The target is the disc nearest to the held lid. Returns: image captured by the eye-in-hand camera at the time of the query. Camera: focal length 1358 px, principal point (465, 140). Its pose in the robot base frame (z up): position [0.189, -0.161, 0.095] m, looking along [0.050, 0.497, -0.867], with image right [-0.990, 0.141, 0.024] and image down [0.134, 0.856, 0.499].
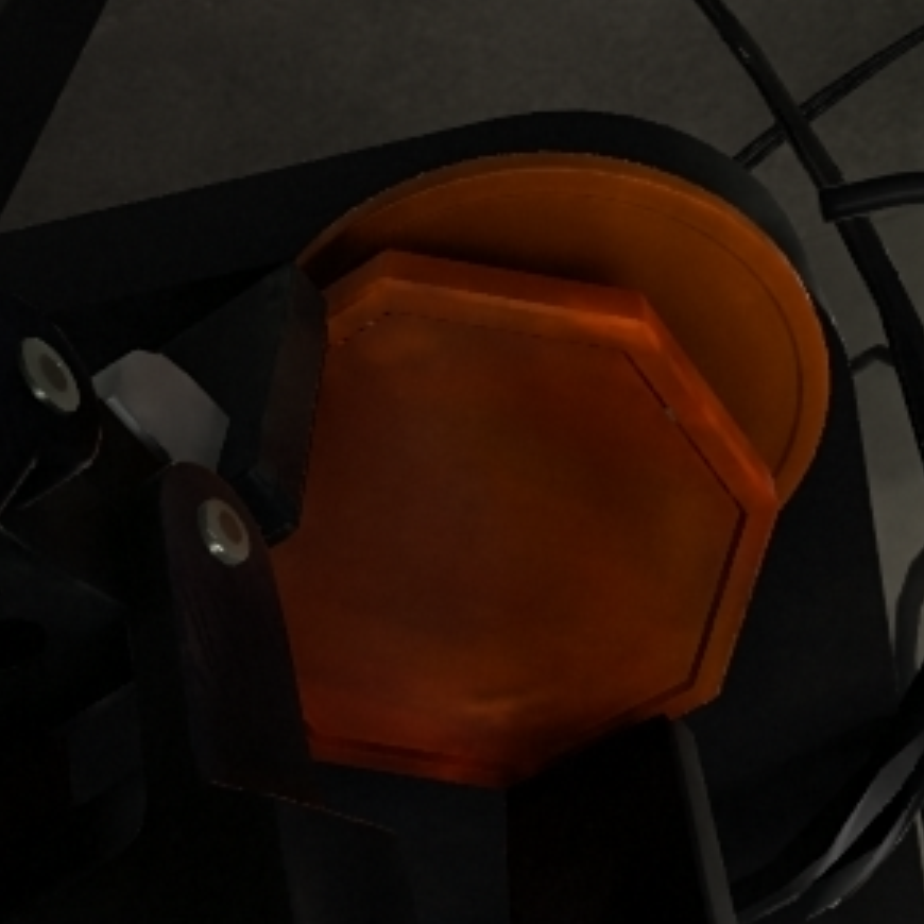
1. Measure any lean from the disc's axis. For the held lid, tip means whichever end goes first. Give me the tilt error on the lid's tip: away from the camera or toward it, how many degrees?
Away from the camera, 7°
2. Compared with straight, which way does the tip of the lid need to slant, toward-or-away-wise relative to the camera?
Toward the camera
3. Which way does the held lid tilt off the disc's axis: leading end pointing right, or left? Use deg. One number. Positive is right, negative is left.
3
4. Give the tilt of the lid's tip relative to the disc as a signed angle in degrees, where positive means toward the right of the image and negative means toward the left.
+3°
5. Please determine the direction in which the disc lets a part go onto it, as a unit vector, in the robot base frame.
[0.00, 0.00, -1.00]
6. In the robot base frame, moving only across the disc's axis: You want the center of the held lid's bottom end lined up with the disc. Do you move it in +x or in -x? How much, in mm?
-x, 9 mm
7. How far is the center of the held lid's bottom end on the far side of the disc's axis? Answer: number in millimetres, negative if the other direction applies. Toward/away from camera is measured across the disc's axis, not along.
6
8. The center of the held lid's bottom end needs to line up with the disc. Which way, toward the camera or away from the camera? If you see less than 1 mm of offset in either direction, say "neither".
Toward
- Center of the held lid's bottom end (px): (461, 518)
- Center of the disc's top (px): (535, 418)
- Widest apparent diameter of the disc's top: 591 px
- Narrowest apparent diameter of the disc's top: 445 px
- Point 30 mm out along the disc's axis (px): (557, 634)
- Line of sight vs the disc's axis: 42 deg
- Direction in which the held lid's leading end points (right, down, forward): [0.03, -0.39, 0.92]
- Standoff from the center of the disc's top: 8 mm
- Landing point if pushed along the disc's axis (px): (459, 464)
